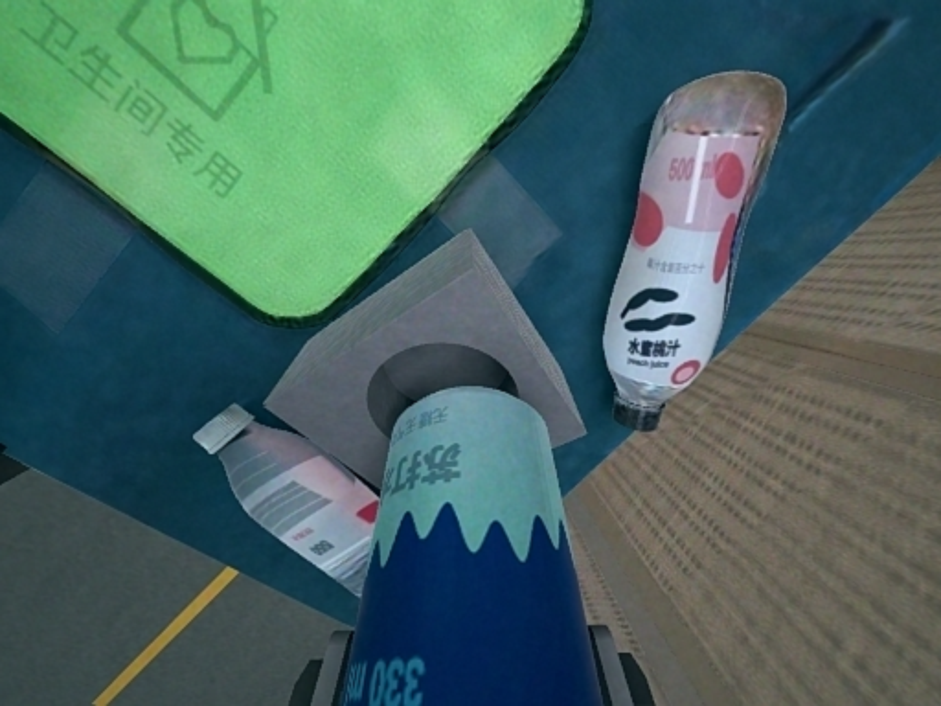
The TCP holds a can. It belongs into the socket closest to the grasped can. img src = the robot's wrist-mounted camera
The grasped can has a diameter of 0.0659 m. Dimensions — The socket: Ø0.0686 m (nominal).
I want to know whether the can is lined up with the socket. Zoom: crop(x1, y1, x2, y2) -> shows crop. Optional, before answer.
crop(230, 126, 810, 706)
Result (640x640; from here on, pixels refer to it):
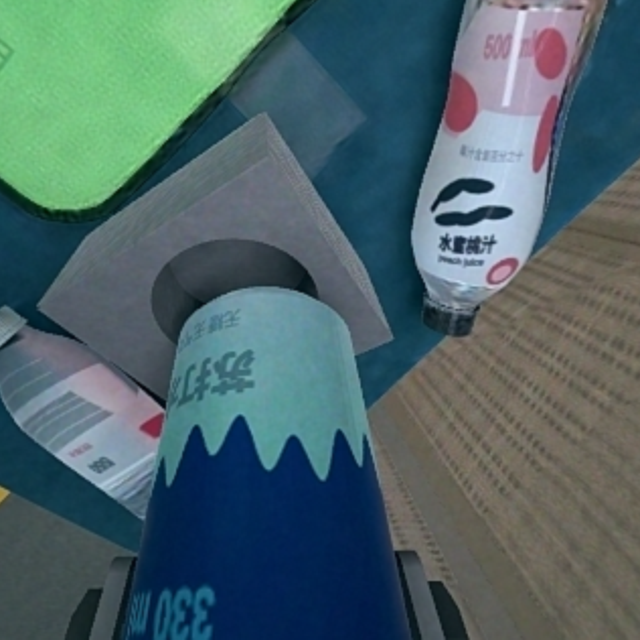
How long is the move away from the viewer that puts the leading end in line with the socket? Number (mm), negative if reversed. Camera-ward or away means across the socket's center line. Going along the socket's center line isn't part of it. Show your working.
Leading end at (264, 329), socket at (235, 309)
Gap along the axis ≈ 6.1 mm
Pushed straight in, it lands at (264, 318)
Its miss has a component of 8.8 px away from the viewer
Scale that way ≈ 1.76 px/mm
Offset = 8.8 / 1.76 = 5.0 mm
=> -5.0
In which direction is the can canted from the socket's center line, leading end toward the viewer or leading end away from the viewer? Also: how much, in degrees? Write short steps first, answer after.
If it were straight, the can would be seen about 46° from end-on
It's seen about 55° from end-on
Its tail end leans 55 - 46 = 9° away from the viewer, so its leading end points toward the viewer
=> Toward, 9 degrees
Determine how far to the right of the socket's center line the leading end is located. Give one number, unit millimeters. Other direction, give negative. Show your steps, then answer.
Leading end at (264, 329), socket at (235, 309)
Gap along the axis ≈ 6.1 mm
Pushed straight in, it lands at (264, 318)
Its miss has a component of 28.9 px to the right
Scale that way ≈ 2.4 px/mm
Offset = 28.9 / 2.4 = 12.0 mm
=> 12.0
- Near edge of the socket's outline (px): (234, 238)
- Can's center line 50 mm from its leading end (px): (265, 465)
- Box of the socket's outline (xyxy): [150, 239, 319, 363]
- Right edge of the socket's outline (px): (318, 310)
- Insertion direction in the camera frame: [-0.02, -0.56, 0.83]
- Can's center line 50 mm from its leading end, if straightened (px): (268, 454)
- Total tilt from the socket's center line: 9 degrees
